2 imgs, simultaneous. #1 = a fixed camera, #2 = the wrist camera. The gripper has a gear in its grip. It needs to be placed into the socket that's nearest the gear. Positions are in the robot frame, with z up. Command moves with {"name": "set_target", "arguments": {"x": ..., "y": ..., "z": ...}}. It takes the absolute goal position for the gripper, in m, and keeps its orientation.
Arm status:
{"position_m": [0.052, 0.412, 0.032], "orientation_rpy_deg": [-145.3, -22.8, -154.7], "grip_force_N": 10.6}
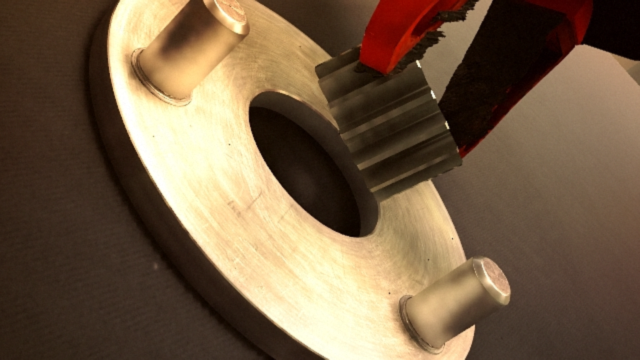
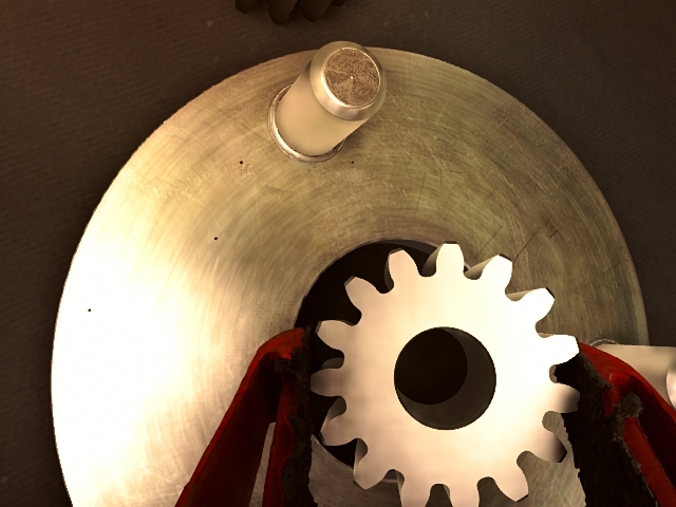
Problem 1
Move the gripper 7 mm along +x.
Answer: {"name": "set_target", "arguments": {"x": 0.059, "y": 0.412, "z": 0.032}}
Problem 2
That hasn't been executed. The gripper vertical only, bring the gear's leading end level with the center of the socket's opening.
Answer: {"name": "set_target", "arguments": {"x": 0.052, "y": 0.412, "z": 0.020}}
